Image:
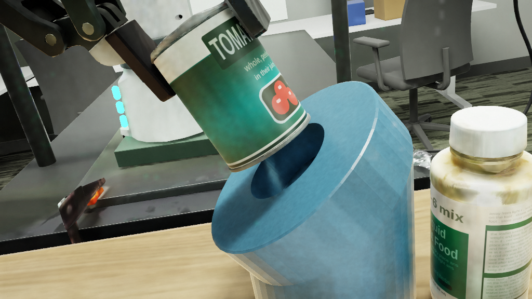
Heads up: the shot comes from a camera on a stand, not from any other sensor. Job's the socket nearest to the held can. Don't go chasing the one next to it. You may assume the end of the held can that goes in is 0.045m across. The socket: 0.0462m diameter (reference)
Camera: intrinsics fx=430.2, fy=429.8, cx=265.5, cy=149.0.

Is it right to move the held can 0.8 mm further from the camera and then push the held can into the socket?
No. That move goes the wrong way. Tilt the held can's back end 12 degrees toward the bottom of the picture and 9 degrees nearer to the camera, pivoting on its leading end. Move the held can 0.8 mm nearer to the camera. Then push it straight in.

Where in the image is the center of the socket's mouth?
[285, 159]

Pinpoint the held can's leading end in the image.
[270, 143]

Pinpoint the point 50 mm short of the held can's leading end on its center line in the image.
[207, 51]

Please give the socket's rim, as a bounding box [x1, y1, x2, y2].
[250, 122, 324, 198]

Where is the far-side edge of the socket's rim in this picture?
[273, 147]

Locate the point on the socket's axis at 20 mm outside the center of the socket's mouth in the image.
[256, 131]

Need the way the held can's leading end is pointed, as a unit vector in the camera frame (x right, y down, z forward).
[0.56, 0.80, 0.21]

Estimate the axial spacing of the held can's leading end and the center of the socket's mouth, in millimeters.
11.2 mm

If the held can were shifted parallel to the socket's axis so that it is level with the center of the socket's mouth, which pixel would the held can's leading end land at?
[286, 158]

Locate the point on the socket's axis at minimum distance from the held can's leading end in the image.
[269, 144]
